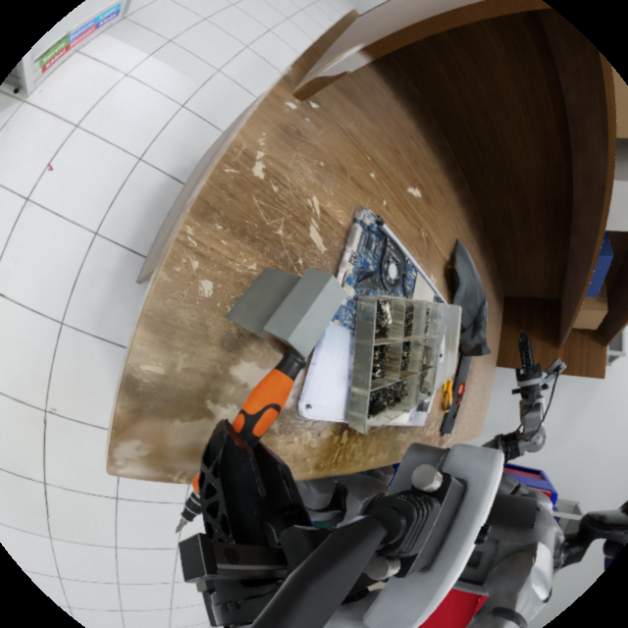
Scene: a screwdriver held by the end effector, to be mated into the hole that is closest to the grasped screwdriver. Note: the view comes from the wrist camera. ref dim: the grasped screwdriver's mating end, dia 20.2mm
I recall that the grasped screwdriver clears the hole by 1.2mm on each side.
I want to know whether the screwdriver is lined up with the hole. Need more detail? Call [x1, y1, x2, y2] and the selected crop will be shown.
[180, 320, 350, 490]
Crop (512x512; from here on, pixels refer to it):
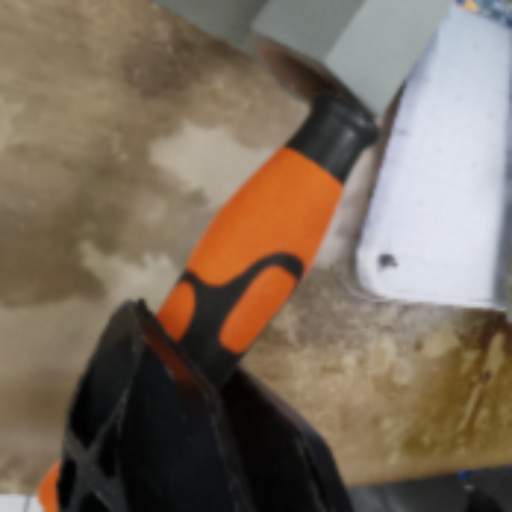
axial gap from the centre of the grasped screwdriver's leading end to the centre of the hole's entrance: 2 mm
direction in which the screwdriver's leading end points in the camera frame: [0.52, -0.75, 0.40]
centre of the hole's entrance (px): (306, 82)

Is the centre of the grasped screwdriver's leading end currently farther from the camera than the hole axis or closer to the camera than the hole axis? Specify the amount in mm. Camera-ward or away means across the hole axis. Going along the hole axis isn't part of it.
Unclear from this view: probably between 15 mm closer and 4 mm closer. I'd look again from closer, or from another side.
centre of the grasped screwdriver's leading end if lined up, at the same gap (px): (300, 91)
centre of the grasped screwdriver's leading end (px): (351, 109)
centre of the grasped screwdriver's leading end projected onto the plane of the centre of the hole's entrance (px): (357, 100)

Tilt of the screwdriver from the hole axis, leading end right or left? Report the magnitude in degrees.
right, 0.2 degrees
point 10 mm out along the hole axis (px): (280, 120)
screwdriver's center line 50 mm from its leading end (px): (208, 323)
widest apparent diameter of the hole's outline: 107 px
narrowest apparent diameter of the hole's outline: 28 px

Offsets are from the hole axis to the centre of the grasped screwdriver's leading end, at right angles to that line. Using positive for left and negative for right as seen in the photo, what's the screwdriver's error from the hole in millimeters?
-11 mm

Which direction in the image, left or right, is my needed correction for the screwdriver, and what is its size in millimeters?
Left, 11 mm
